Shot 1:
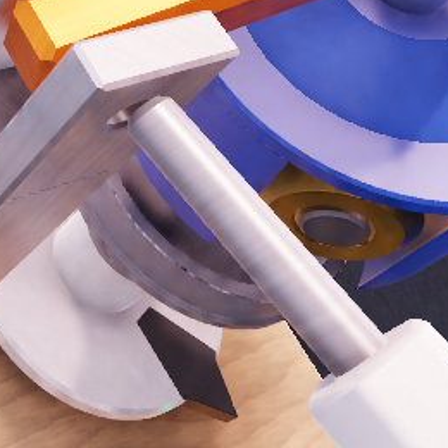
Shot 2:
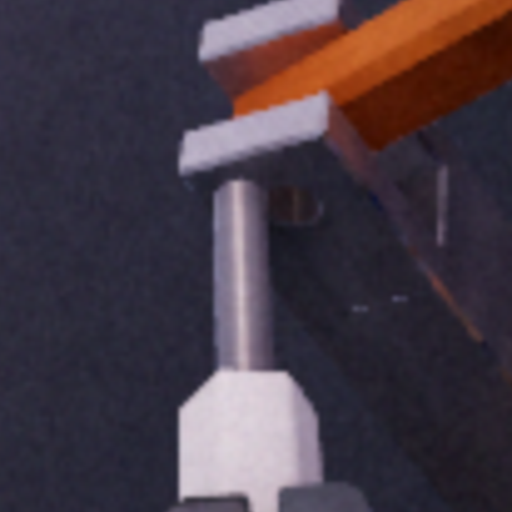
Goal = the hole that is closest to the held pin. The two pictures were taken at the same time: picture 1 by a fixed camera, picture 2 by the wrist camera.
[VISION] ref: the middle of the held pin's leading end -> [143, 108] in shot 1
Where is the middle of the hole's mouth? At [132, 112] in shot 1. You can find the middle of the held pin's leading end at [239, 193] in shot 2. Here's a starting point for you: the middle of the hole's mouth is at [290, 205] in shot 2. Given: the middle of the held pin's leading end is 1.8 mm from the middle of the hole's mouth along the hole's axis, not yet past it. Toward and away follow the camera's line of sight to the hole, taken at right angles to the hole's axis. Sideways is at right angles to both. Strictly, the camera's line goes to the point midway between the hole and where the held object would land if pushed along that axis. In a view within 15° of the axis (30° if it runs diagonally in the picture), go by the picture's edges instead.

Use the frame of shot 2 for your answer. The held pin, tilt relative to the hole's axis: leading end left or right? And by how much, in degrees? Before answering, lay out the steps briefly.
Leading end at [239, 193]
30 mm back along its center line: [248, 428]
If it were straight, that would be at [201, 449]
The difference has a component of 43.9 px right
At about 9.84 px/mm, that's 43.9 / 9.84 = 4.5 mm
Its back end leans asin(4.5 / 30) = 9° that way, so its leading end points left
=> 9° left

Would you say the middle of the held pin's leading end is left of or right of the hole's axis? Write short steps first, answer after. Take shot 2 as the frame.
Leading end at [239, 193], hole at [290, 205]
Gap along the axis ≈ 1.8 mm
Pushed straight in, it lands at [241, 180]
Its miss has a component of 52.3 px left
Scale that way ≈ 8.54 px/mm
Offset = 52.3 / 8.54 = 6.1 mm
=> Left

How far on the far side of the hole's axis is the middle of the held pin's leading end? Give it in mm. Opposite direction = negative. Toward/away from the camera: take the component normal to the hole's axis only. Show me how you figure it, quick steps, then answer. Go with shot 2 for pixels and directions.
Shot 2: leading end at [239, 193], hole at [290, 205]
Shot 1: leading end at [143, 108], hole at [132, 112]
Let g be the gap along the axis, d the offset away from shot 2's camera, and s the offset to the right in shot 2
s ≈ -6.1 mm
In shot 2 it looks -0.4 mm out along the axis: 0.81 g + 0.59 d + 0.01 s = -0.4
In shot 1 it looks 1.2 mm across the axis (right is positive): -0.96 d + 0.28 s = 1.2
Solving: g = 1.8 mm, d = -3.0 mm
=> -3.0

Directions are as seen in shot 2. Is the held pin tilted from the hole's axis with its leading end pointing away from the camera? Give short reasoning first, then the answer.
If it were straight, the held pin would be seen about 54° from end-on
It's seen about 46° from end-on
Its back end leans 54 - 46 = 8° towards the camera, so its leading end points away from the camera
=> Yes
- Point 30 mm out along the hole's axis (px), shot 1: [306, 394]
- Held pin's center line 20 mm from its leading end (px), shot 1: [291, 278]
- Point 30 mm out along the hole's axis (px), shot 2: [259, 459]
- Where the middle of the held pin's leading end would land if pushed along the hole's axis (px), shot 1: [134, 93]
